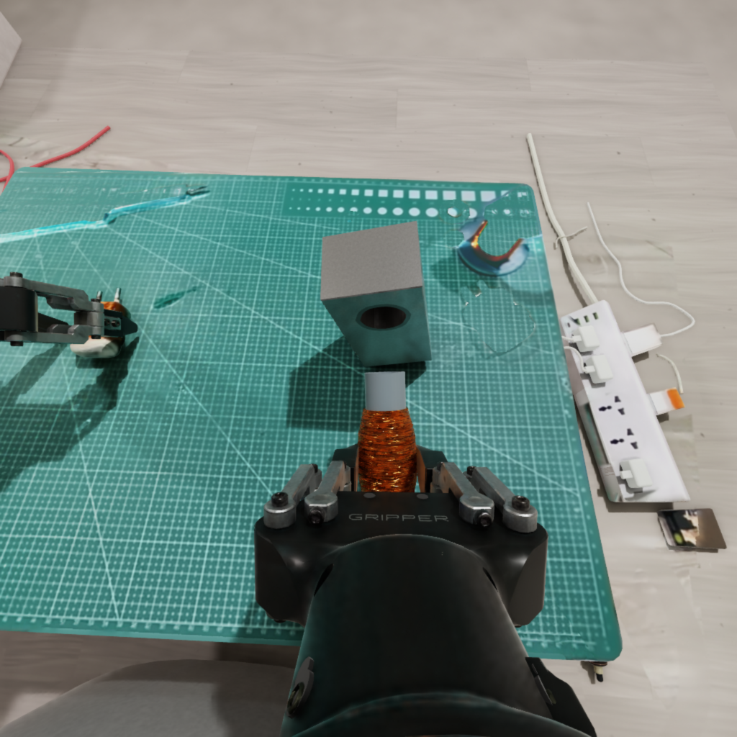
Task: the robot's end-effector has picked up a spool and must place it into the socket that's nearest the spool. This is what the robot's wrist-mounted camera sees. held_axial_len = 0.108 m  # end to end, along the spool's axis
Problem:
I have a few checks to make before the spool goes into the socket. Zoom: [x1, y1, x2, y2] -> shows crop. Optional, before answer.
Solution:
[230, 240, 480, 490]
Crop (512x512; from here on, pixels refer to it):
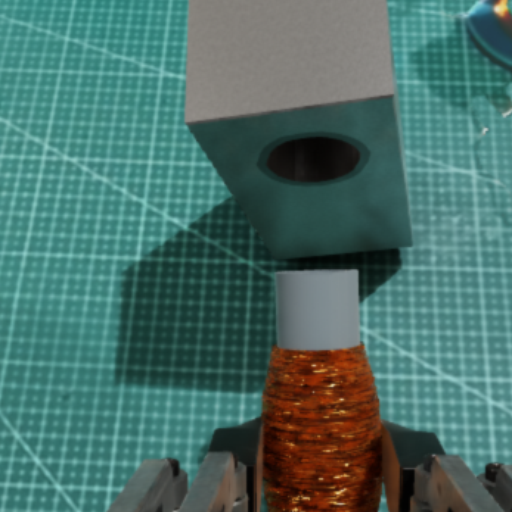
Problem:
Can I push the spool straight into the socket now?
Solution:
No. Swing the spool's back end 21° closer to the camera, pivoting on its leading end. Then push it straight in.
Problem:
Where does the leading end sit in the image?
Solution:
(316, 271)
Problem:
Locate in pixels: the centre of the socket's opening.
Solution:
(313, 160)
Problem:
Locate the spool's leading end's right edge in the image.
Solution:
(357, 270)
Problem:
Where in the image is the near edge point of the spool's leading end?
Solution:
(316, 272)
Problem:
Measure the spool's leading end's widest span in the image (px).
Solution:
83 px
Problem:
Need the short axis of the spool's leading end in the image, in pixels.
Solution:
3 px
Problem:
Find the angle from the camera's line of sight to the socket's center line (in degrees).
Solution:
62°
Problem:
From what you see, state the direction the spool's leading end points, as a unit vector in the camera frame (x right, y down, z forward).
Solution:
[-0.03, -1.00, -0.02]
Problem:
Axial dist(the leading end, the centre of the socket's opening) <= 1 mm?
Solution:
No
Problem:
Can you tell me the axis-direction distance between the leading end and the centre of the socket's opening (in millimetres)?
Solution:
37 mm
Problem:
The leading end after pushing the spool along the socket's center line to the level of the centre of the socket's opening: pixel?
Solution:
(312, 160)
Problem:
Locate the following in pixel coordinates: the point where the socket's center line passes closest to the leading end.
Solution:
(317, 271)
